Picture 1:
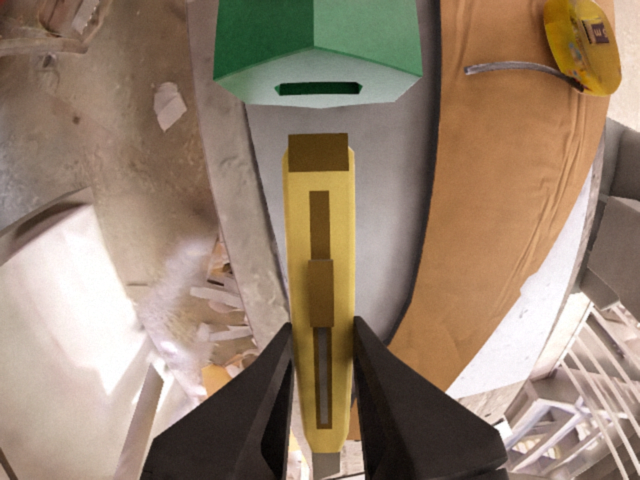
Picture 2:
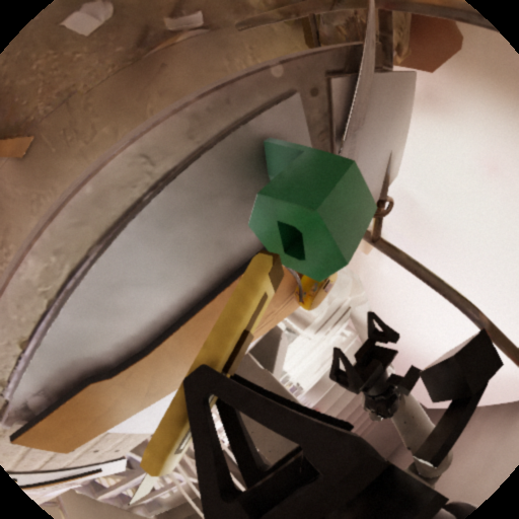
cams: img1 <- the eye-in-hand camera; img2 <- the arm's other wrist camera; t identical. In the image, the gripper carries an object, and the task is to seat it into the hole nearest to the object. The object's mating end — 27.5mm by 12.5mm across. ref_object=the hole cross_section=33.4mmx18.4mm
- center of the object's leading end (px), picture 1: x=318, y=138
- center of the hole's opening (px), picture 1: x=318, y=88
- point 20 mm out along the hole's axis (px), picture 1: x=319, y=137
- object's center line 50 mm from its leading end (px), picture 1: x=321, y=266
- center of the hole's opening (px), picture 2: x=292, y=242
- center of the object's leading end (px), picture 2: x=273, y=262
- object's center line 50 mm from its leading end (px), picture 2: x=234, y=333
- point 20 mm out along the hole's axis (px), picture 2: x=275, y=264
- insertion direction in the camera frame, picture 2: [0.60, -0.70, 0.38]
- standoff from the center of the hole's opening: 19.9 mm
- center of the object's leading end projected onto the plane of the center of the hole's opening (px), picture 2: x=290, y=241
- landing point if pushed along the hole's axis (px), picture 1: x=317, y=89
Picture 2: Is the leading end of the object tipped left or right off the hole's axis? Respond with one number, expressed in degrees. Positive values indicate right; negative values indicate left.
-9
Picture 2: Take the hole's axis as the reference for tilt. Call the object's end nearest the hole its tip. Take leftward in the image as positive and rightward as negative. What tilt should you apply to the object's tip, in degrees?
-9°
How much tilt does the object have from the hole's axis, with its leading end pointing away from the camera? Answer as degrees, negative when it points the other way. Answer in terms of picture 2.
5
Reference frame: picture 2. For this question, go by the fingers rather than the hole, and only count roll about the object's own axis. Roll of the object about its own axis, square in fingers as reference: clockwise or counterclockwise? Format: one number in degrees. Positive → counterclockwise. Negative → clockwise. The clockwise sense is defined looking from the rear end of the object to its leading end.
0
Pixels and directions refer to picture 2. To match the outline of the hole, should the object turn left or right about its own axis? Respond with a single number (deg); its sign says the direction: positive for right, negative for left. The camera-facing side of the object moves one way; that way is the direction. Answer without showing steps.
-1
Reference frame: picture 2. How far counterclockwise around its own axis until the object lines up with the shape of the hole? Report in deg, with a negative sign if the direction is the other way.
1
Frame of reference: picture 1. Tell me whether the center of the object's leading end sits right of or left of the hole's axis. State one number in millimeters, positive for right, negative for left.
-0.4
